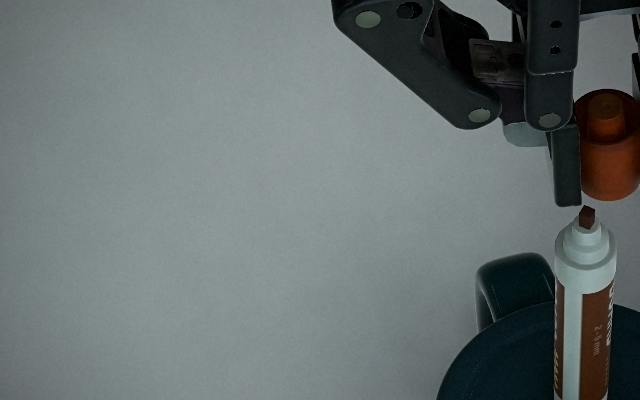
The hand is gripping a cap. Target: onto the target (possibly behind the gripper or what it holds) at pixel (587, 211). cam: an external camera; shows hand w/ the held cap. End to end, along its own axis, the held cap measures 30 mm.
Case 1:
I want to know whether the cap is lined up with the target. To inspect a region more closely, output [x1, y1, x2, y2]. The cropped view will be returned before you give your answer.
[470, 100, 640, 270]
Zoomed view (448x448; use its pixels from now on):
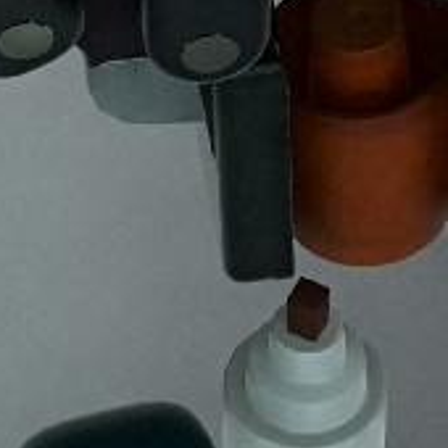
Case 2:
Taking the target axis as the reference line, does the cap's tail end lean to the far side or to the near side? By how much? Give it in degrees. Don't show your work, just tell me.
1 deg to the far side
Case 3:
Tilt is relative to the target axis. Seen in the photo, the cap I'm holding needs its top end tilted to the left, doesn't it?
No
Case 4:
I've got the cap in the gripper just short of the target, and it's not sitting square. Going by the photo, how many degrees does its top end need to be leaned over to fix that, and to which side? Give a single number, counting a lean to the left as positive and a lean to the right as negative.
-3°
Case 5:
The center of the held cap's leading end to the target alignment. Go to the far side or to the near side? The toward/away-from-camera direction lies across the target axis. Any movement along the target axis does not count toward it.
Near side
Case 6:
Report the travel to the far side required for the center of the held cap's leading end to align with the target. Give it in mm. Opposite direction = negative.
-1.0
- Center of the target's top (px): [308, 292]
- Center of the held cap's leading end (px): [365, 198]
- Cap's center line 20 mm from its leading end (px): [359, 79]
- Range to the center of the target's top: 57.9 cm
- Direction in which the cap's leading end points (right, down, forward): [0.14, 0.59, 0.79]
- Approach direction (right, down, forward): [0.09, 0.58, 0.81]
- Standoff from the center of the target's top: 15.9 mm
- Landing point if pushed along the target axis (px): [361, 286]
